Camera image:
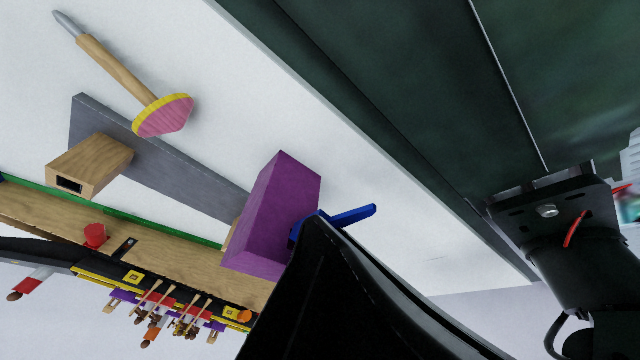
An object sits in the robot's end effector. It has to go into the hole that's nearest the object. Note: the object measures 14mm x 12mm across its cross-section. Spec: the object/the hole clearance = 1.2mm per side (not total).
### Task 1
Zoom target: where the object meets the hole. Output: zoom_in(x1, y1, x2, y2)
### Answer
zoom_in(270, 180, 370, 280)
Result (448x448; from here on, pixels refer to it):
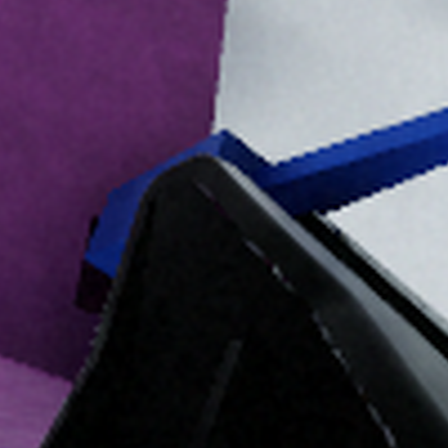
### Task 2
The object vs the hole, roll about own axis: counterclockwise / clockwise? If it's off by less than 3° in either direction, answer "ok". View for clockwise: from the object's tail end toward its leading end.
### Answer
clockwise
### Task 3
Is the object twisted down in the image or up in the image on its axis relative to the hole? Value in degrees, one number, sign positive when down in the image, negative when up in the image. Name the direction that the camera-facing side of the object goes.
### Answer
-10
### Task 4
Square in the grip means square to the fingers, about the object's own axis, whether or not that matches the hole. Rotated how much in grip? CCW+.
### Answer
-11°
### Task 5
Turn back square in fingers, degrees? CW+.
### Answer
-11°
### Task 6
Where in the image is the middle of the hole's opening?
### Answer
(127,278)
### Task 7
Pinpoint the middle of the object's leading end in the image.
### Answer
(132,248)
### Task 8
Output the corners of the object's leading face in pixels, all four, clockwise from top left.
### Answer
(110,190), (178,238), (156,308), (82,259)
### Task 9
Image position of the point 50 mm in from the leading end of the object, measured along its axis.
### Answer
(390,126)
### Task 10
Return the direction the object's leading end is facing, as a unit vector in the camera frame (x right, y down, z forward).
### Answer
[-0.65, 0.46, 0.61]
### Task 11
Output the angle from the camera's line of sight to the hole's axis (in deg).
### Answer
39°
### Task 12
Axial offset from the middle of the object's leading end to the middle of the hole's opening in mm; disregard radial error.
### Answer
3.9 mm
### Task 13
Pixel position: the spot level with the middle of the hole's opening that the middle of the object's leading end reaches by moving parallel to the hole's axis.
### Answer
(117,256)
